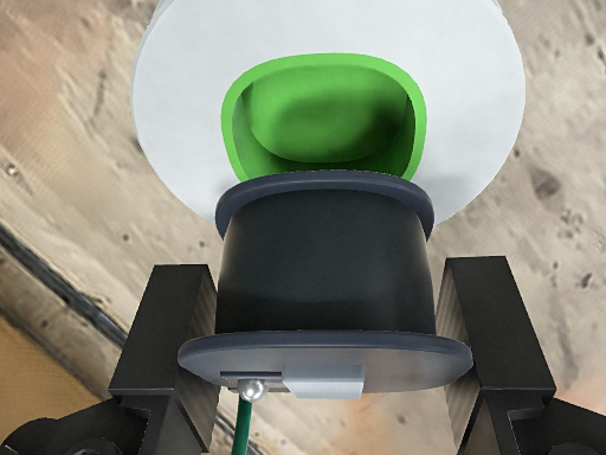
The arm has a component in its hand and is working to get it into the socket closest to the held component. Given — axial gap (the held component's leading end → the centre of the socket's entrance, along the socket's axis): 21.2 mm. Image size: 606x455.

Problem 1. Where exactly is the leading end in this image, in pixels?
(324, 227)

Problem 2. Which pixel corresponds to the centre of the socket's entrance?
(323, 145)

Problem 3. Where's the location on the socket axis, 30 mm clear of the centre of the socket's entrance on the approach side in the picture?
(321, 285)

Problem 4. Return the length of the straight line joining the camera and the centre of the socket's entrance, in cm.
8.6 cm

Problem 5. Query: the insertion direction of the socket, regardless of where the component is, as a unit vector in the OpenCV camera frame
[0.04, -0.78, 0.63]

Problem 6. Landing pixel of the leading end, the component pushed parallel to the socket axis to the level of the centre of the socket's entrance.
(324, 134)

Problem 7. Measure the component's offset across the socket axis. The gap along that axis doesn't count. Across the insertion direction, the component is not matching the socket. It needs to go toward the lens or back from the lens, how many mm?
Back from the lens, 2.4 mm.

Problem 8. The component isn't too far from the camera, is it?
No, it isn't.

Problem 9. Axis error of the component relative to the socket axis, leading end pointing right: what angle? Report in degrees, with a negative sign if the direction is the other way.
-0.7

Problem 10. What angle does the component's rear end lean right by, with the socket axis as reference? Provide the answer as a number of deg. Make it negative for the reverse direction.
0.7

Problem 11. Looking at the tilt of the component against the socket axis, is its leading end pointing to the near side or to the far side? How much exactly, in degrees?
near side, 12.2 degrees
